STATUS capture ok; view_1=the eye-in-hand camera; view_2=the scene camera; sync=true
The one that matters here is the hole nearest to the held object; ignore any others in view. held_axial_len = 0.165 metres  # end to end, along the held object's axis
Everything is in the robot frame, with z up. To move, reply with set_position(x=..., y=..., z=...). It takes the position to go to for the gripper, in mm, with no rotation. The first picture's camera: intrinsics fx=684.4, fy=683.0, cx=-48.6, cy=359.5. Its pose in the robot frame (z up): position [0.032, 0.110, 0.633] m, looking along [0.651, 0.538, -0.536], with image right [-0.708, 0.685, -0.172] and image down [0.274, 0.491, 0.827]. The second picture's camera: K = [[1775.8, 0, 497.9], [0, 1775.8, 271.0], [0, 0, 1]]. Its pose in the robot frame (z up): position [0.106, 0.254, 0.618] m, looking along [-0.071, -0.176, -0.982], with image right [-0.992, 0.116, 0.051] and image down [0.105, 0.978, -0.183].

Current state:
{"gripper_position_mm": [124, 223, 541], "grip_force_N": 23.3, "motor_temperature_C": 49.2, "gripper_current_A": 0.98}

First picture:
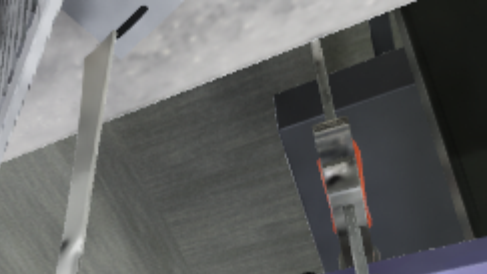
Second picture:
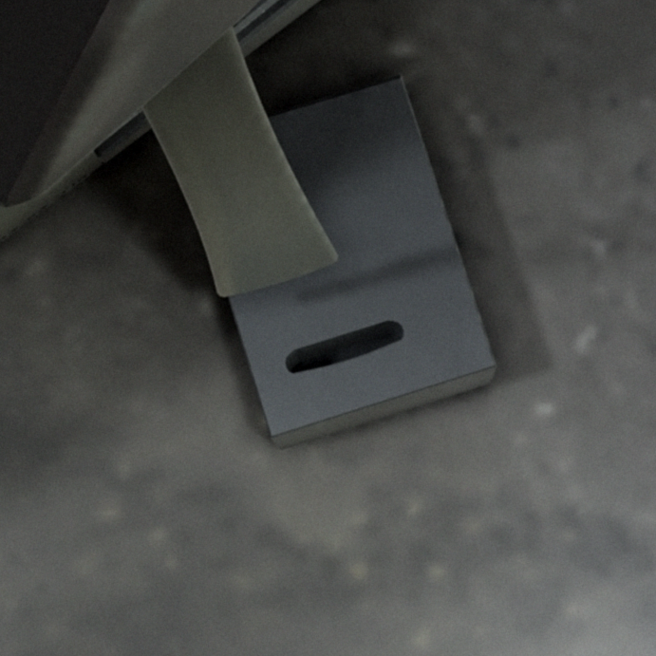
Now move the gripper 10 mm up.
set_position(x=124, y=223, z=551)
